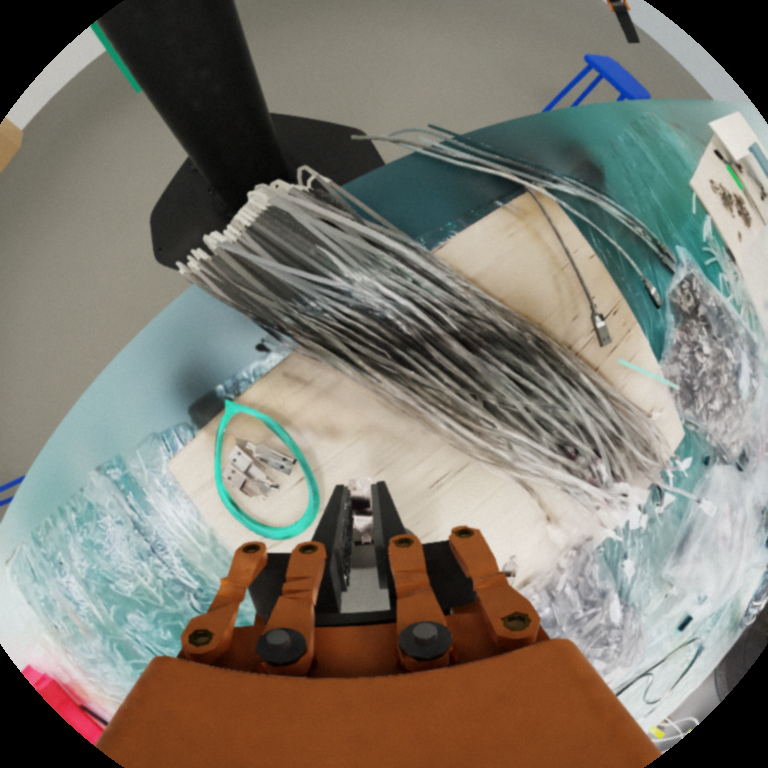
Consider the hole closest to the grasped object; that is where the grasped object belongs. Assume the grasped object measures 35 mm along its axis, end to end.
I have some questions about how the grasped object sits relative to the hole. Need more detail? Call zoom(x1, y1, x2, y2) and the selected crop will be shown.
zoom(330, 450, 450, 570)
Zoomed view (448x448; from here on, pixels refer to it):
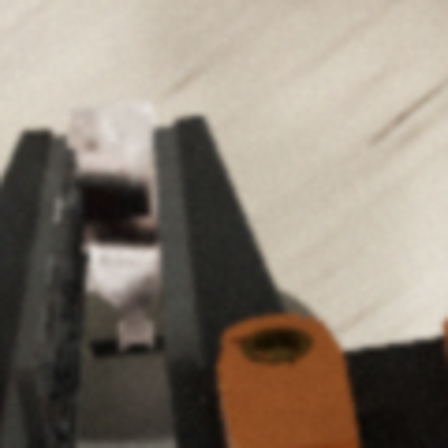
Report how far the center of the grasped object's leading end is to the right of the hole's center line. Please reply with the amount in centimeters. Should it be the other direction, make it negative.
+0.05
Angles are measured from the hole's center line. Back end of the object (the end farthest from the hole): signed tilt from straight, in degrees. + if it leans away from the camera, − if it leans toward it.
14°
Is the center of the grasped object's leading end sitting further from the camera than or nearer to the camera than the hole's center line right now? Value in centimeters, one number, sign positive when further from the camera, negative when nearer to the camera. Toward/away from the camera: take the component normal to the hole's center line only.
-0.40
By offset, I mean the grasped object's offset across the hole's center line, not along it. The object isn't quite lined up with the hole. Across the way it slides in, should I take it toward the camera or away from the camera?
away
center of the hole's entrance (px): (134, 346)
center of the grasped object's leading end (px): (137, 346)
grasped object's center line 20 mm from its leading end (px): (121, 210)
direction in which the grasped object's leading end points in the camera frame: [0.11, 0.96, -0.26]
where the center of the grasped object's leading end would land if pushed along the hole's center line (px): (139, 357)
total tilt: 14°
